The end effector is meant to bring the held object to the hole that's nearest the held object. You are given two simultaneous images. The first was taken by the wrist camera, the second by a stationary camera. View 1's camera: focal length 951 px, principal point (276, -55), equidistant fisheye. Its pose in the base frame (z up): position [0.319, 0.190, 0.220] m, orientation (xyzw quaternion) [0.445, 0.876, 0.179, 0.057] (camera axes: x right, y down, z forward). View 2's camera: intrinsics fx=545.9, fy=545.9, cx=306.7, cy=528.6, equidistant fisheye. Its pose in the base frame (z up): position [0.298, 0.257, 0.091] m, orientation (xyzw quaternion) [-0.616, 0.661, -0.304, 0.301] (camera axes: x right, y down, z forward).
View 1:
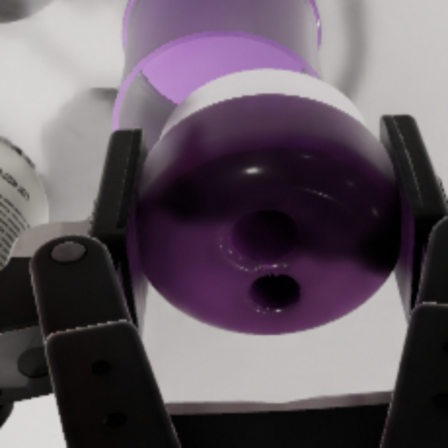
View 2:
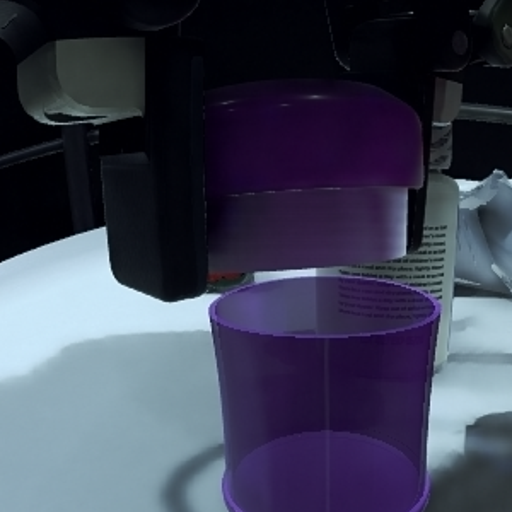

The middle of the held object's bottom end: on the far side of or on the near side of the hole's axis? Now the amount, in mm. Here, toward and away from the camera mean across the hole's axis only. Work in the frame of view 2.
near side, 5 mm

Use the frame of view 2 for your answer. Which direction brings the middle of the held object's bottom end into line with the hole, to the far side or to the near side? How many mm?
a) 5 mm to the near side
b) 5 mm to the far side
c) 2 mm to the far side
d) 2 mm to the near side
b

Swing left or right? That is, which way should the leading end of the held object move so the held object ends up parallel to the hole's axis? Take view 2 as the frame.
left

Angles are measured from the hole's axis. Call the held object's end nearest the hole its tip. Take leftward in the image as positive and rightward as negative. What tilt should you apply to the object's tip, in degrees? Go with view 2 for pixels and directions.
1.9°

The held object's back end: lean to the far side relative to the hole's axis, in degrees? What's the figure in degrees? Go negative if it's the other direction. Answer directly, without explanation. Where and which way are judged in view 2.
+3.8

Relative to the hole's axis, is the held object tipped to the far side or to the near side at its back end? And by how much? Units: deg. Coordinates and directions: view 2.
far side, 3.8 deg
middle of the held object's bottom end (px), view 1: (265, 158)
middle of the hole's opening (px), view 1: (223, 129)
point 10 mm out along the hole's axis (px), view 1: (223, 158)
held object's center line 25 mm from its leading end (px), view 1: (270, 250)
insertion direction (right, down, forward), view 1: [-0.06, -0.36, 0.93]
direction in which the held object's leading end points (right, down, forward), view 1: [-0.04, -0.43, 0.90]
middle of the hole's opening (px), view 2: (324, 300)
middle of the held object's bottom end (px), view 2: (290, 254)
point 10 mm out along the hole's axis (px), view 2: (324, 249)
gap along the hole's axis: 10 mm
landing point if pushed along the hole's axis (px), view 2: (292, 308)
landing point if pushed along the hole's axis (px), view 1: (262, 129)

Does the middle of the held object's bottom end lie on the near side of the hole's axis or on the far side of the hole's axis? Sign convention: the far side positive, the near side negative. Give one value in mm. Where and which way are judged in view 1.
0
